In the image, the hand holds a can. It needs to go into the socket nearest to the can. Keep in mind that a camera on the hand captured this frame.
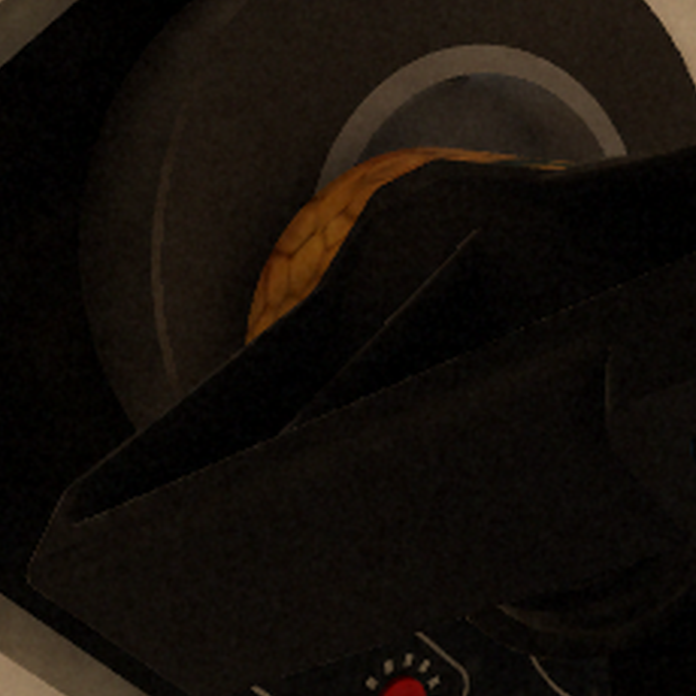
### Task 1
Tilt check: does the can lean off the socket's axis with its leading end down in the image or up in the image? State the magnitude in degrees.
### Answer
4.7 deg up
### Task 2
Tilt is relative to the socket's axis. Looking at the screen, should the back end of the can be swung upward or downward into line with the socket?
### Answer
upward
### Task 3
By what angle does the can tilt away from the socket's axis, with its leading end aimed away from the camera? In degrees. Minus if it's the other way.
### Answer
0.4
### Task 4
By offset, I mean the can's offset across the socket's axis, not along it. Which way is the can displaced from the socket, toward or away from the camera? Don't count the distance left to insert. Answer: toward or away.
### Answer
toward
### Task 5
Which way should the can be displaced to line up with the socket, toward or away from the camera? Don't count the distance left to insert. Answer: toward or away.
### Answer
away
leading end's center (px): (423, 332)
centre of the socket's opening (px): (494, 249)
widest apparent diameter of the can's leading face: 377 px
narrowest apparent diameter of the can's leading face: 313 px
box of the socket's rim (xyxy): [334, 73, 624, 424]
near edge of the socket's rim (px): (337, 220)
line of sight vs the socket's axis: 35.7 deg
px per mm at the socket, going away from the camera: 4.3
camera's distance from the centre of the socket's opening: 20.1 cm
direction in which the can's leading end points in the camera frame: [-0.58, -0.11, 0.81]
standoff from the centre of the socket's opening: 0.4 cm
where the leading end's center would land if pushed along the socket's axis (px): (410, 329)
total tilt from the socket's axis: 4.8 deg
